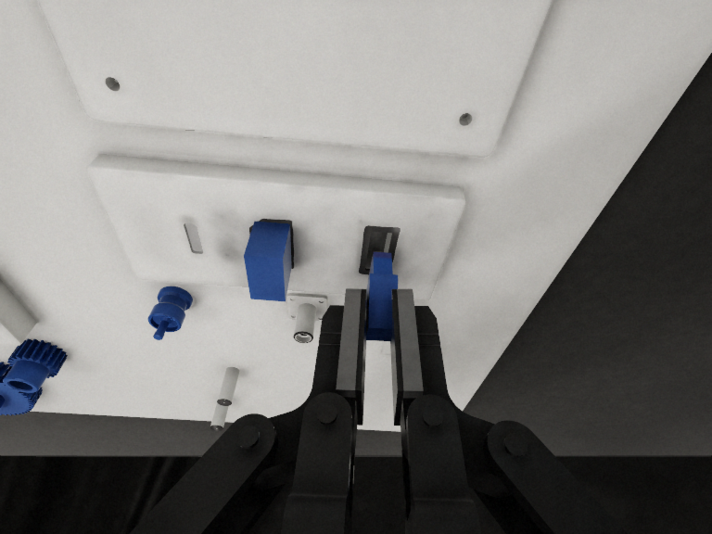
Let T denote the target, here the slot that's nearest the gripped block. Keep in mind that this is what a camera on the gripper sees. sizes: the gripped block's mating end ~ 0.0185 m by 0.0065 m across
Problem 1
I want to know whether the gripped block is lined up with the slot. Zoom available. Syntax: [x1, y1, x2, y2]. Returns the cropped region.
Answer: [300, 220, 470, 390]
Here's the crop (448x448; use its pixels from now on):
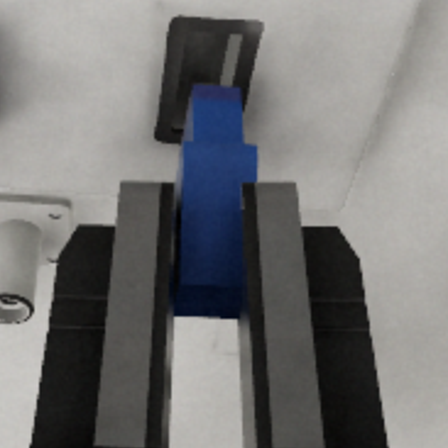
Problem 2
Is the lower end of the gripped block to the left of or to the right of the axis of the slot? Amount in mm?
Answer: 0.2 mm right
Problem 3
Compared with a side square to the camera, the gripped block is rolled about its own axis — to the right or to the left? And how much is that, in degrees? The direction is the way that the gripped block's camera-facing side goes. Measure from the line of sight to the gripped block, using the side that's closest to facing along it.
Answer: 8° right
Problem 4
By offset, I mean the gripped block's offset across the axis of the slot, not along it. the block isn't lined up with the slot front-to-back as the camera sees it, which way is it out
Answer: back, away from the camera
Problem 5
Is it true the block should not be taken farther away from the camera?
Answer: Yes
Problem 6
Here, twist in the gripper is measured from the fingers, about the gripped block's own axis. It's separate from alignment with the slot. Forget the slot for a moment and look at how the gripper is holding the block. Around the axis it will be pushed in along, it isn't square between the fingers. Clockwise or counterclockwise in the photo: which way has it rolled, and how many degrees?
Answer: clockwise, 6 degrees
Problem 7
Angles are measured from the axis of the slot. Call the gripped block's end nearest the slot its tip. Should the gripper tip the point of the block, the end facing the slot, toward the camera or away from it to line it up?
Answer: Away from it
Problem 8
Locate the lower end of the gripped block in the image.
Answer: (207, 124)
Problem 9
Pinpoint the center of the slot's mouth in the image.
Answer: (205, 86)
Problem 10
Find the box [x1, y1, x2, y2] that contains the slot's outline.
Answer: [169, 29, 244, 136]
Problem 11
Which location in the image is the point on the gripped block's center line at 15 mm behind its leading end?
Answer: (209, 220)
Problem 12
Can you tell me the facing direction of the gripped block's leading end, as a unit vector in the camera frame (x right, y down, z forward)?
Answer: [0.02, -0.83, 0.56]
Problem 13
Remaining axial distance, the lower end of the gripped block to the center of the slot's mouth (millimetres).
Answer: 1.7 mm
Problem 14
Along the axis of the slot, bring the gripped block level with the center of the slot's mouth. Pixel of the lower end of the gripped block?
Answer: (207, 115)
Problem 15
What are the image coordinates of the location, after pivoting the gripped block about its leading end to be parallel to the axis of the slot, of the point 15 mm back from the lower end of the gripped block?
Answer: (210, 209)
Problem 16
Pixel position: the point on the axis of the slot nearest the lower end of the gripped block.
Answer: (205, 94)
